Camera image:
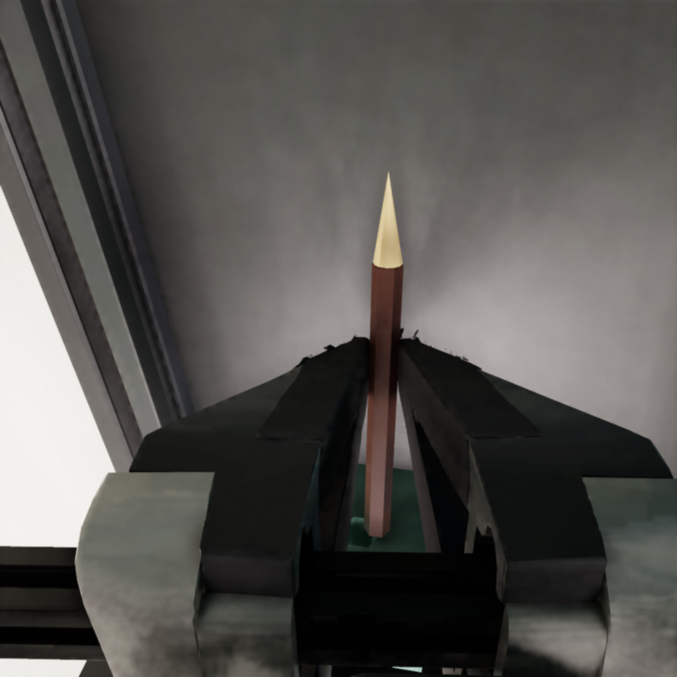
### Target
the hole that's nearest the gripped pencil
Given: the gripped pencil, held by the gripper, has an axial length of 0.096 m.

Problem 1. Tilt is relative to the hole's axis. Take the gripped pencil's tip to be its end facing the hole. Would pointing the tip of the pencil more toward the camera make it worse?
Yes
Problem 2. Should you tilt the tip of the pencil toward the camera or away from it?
away
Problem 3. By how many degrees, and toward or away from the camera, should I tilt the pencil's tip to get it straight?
8 degrees, away from the camera.
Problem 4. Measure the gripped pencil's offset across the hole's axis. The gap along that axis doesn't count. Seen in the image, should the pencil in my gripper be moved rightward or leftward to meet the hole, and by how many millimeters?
Leftward, 4.3 mm
